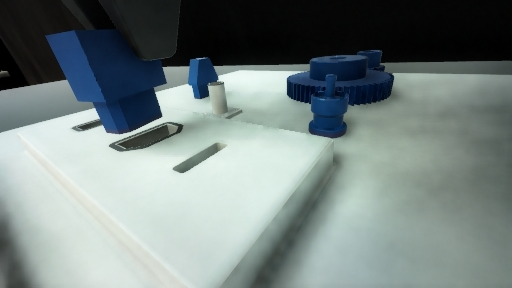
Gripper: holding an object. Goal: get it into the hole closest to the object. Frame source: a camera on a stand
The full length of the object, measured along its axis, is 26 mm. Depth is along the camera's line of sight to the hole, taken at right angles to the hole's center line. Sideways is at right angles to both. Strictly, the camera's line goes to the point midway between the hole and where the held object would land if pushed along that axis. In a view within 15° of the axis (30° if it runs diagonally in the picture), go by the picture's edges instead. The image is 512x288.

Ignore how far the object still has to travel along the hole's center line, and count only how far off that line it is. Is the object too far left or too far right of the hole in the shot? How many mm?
Left, 2.5 mm

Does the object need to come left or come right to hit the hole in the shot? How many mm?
Right, 2.5 mm

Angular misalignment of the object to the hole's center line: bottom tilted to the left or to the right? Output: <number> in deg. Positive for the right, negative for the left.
1

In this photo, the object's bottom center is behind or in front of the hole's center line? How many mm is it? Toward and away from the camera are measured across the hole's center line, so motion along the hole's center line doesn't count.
0.9 mm in front
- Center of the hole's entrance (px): [151, 135]
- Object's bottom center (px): [138, 123]
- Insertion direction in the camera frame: [0.08, 0.89, 0.45]
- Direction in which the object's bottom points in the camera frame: [0.10, 0.88, 0.46]

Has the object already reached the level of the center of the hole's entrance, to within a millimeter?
No
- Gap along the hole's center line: 5.5 mm
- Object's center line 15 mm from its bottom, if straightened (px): [121, 75]
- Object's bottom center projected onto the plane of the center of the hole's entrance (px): [144, 138]
